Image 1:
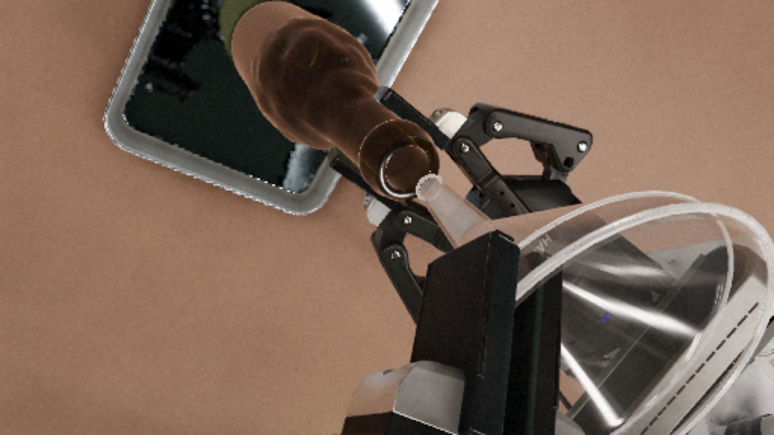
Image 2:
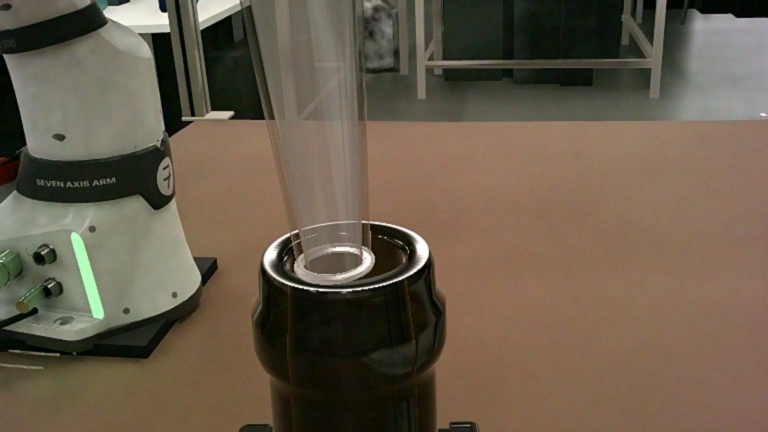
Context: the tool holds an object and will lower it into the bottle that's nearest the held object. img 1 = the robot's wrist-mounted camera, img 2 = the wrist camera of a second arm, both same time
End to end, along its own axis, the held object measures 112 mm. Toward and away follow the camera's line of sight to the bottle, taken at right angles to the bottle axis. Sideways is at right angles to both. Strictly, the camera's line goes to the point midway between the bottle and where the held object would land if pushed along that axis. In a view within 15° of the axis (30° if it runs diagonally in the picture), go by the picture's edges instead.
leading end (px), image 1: (428, 186)
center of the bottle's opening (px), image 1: (409, 169)
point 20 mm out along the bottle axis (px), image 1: (429, 188)
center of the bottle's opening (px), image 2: (345, 253)
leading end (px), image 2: (335, 267)
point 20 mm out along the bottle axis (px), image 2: (338, 136)
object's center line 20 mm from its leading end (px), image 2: (319, 142)
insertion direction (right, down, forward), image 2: [0.04, 0.93, 0.37]
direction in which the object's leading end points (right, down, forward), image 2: [0.09, 0.92, 0.39]
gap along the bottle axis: 2.7 mm
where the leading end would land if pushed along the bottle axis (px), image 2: (336, 283)
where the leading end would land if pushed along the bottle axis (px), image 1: (426, 184)
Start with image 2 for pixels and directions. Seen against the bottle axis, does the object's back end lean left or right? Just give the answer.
left
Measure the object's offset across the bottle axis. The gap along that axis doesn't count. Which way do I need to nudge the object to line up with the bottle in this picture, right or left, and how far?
Right, 1.9 mm
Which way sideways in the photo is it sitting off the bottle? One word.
left
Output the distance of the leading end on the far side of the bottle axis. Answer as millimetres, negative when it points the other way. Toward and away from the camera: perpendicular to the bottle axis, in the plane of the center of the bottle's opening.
-11.0
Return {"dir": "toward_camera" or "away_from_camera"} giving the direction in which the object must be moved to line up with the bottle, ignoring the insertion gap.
{"dir": "away_from_camera"}
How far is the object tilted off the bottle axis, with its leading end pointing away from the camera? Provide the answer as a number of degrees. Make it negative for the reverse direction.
1
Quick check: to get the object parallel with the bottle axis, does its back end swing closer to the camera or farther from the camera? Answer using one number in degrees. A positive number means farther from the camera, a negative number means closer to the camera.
1
